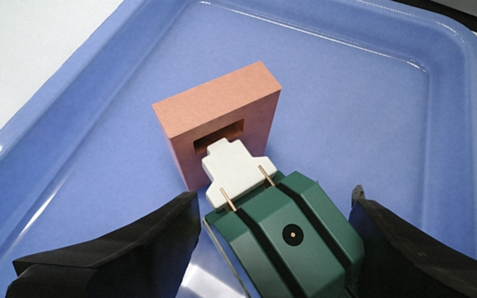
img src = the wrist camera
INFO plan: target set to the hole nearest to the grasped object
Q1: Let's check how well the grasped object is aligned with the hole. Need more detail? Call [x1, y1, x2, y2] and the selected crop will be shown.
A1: [110, 58, 350, 298]
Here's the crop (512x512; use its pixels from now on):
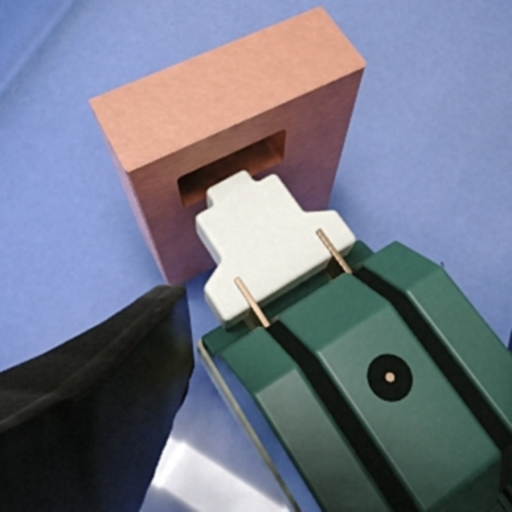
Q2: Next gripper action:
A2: Swing the grasped object's back end 3.2° to the left and 3.4° nearer to the camera, pivoting on its leading end. Roll it 2.0° anticlockwise, as seen from its back end. Shift the grasped object 4 mm to the right. Then push it straight in.
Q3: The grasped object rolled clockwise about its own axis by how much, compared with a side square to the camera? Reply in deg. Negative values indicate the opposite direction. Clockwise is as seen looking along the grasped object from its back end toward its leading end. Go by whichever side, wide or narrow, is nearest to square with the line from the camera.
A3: 15.7
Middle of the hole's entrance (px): [233, 169]
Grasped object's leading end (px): [225, 186]
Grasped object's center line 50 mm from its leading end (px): [363, 388]
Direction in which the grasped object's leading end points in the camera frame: [-0.55, -0.77, 0.32]
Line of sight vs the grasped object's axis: 67.7°
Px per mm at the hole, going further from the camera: 2.1
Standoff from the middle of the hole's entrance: 2 mm
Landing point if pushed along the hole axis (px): [219, 178]
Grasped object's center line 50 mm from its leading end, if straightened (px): [350, 396]
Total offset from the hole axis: 4 mm
